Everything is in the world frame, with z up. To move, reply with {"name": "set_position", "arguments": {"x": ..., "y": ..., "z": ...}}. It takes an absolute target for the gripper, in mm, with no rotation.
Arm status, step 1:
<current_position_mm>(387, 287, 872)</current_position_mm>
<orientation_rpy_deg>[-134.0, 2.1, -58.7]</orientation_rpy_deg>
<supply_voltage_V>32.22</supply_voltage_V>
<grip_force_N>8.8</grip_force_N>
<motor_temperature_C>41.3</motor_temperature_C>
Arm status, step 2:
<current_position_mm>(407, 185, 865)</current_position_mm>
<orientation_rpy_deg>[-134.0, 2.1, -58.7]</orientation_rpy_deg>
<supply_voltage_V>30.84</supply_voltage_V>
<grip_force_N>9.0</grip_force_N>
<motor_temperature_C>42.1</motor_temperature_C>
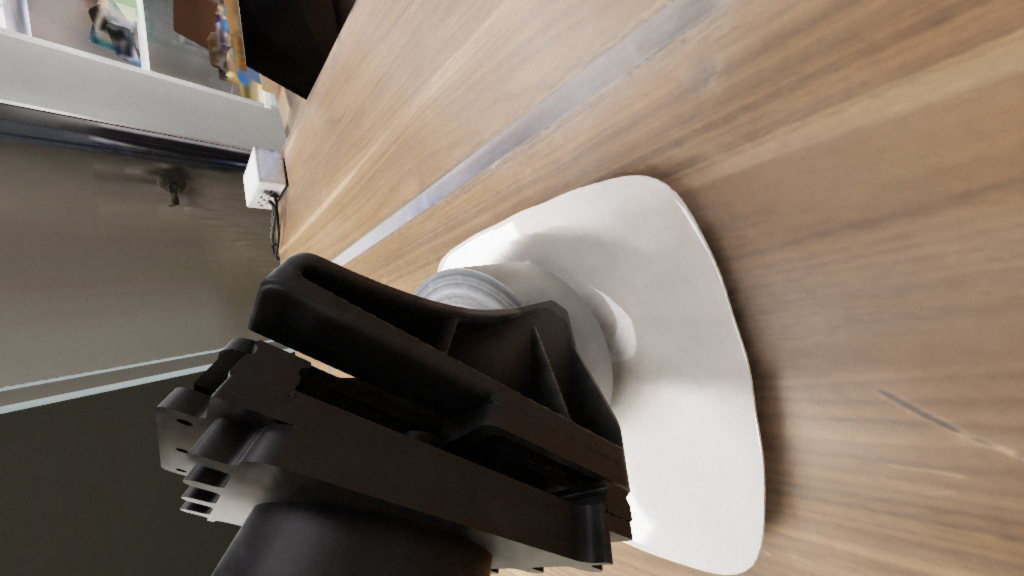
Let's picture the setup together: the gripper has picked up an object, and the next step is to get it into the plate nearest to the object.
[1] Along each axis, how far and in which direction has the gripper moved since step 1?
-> (20, -102, -7)
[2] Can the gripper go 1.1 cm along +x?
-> {"name": "set_position", "arguments": {"x": 418, "y": 185, "z": 865}}
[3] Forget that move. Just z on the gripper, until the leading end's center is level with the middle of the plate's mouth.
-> {"name": "set_position", "arguments": {"x": 407, "y": 185, "z": 860}}
